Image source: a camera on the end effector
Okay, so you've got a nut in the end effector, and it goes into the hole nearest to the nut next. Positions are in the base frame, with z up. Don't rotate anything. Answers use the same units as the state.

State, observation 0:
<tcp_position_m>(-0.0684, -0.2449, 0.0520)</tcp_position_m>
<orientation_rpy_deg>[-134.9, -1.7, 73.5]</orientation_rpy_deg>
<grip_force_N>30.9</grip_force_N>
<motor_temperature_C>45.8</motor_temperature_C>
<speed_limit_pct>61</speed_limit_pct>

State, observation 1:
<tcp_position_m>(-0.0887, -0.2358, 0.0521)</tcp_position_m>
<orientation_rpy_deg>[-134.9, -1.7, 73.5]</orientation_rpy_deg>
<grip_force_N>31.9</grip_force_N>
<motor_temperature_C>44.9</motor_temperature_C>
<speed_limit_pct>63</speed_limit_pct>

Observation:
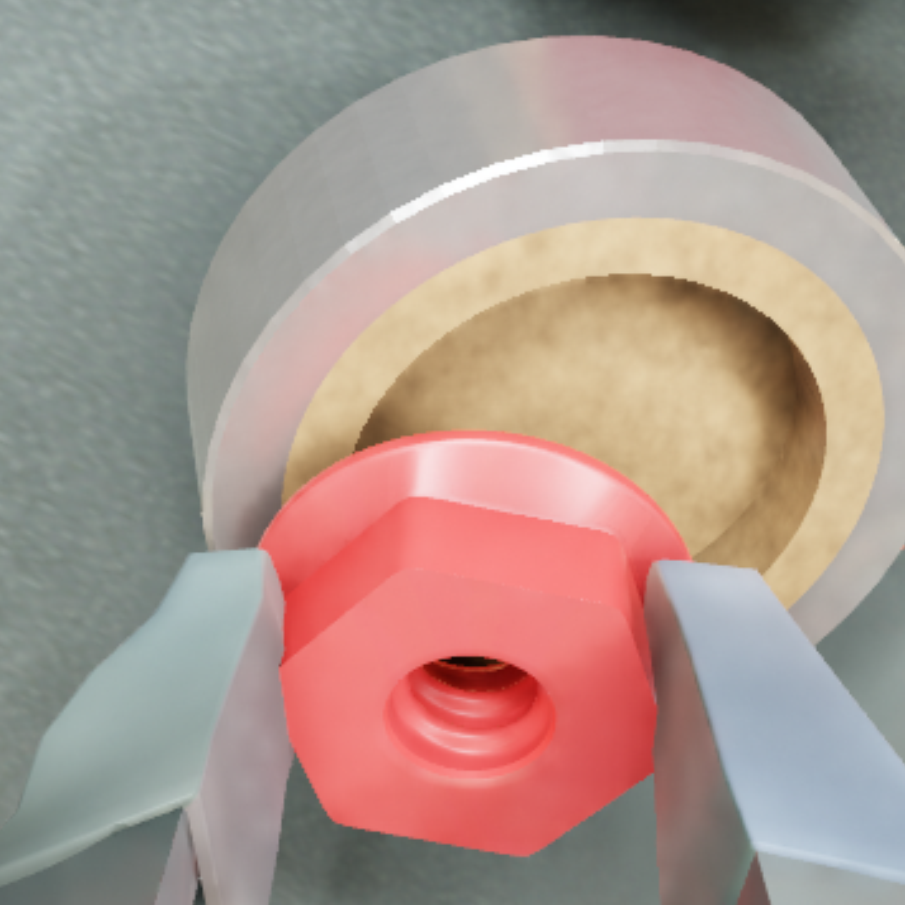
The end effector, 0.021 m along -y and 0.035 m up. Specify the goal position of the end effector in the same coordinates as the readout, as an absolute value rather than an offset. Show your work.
Now at (-0.0887, -0.2358, 0.0521)
Move by (0.0000, -0.0210, 0.0350)
x: -0.0887 + 0.0000 = -0.0887
y: -0.2358 - 0.0210 = -0.2568
z: 0.0521 + 0.0350 = 0.0871
Final answer: (-0.0887, -0.2568, 0.0871)

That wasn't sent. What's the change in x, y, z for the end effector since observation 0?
(-0.0203, 0.0091, 0.0001)

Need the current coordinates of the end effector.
(-0.0887, -0.2358, 0.0521)
